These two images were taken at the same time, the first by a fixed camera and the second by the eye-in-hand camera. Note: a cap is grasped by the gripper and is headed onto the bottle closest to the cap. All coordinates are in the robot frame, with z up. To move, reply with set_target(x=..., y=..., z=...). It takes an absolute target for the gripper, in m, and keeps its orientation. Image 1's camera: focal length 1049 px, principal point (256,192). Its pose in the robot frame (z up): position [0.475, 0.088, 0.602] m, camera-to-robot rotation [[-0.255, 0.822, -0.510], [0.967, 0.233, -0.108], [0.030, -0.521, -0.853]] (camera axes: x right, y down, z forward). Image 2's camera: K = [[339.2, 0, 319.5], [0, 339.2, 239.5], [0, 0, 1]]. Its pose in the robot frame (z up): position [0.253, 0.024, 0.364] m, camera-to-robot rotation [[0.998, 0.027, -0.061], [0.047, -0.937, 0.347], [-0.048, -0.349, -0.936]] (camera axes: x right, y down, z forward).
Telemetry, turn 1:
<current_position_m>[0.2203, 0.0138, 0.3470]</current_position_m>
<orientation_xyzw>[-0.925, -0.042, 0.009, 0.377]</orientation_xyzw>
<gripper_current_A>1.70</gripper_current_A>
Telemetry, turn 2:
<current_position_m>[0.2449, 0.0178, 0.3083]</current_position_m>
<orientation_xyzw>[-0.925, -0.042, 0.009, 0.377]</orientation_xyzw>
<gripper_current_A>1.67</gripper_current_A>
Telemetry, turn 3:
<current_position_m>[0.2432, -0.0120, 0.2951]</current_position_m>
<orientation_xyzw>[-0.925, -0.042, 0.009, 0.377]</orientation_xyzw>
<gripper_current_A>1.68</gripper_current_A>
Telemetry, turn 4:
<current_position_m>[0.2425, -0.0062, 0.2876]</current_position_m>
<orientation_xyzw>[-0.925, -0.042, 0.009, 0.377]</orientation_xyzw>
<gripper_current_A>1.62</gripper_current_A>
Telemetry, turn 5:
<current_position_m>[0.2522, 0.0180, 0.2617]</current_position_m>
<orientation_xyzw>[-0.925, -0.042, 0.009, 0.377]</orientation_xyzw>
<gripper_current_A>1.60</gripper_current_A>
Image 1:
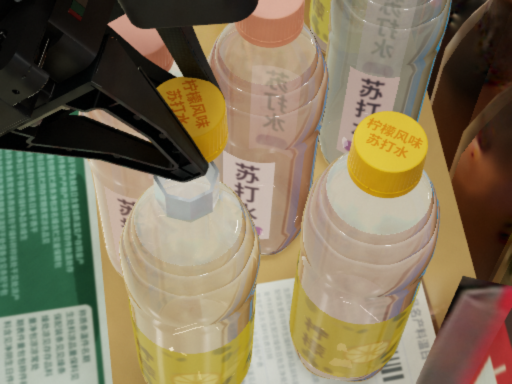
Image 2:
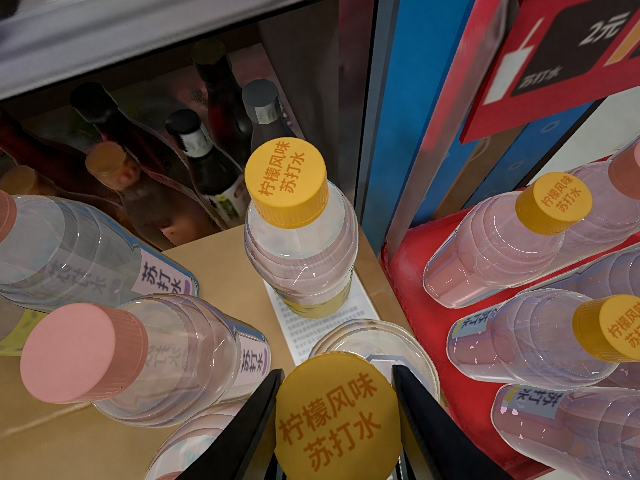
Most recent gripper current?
1.60 A
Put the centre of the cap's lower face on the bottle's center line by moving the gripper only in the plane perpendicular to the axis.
set_target(x=0.2668, y=0.0213, z=0.2617)
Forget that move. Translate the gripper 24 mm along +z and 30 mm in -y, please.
set_target(x=0.2522, y=-0.0120, z=0.2857)
